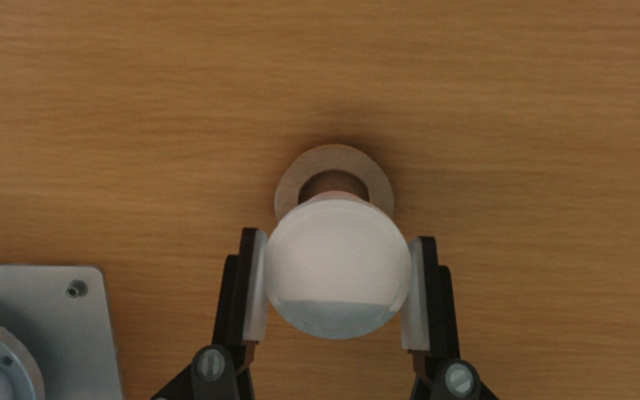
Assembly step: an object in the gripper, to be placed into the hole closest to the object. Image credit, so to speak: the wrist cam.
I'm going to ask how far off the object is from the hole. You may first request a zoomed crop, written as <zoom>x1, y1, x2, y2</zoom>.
<zoom>210, 150, 400, 340</zoom>
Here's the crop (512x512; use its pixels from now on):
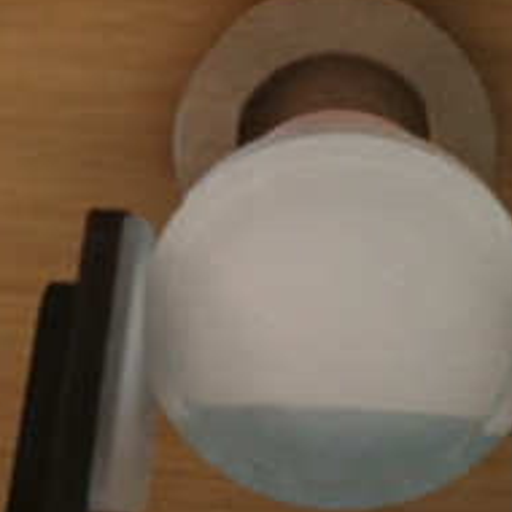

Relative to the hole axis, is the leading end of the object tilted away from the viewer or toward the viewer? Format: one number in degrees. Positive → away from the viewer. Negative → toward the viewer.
+1

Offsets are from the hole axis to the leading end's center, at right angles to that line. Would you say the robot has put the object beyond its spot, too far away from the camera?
Yes

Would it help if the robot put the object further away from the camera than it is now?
No

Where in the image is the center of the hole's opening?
(334, 154)

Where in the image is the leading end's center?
(338, 221)

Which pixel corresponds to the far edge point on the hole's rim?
(339, 252)

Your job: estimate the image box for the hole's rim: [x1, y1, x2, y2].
[230, 52, 437, 251]

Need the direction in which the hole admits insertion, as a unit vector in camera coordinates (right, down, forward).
[0.03, -0.23, 0.97]

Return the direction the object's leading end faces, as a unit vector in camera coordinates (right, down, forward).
[0.04, -0.21, 0.98]

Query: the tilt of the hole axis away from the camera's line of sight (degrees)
15°

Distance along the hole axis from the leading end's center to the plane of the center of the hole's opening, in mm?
Unclear when looking along the axis: about 16 to 37 mm. A look from the side would help.

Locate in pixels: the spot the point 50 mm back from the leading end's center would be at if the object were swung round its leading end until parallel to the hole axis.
(344, 339)

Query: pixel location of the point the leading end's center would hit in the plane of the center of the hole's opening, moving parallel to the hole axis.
(335, 172)

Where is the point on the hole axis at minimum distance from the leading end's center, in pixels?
(336, 199)
